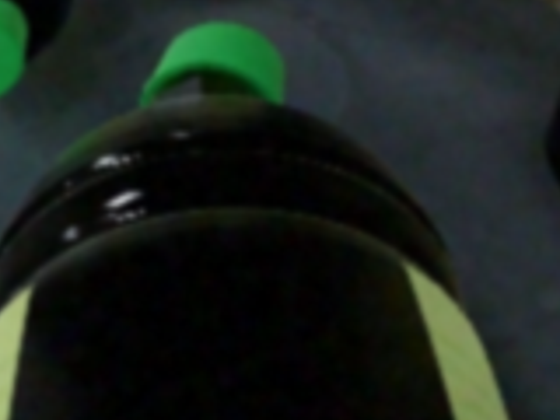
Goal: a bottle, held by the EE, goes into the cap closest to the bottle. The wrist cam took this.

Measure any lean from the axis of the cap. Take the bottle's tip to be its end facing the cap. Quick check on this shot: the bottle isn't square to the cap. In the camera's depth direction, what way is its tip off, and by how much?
Away from the camera, 7°
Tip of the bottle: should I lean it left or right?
Right.
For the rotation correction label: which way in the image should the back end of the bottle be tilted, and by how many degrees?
Left, 9°
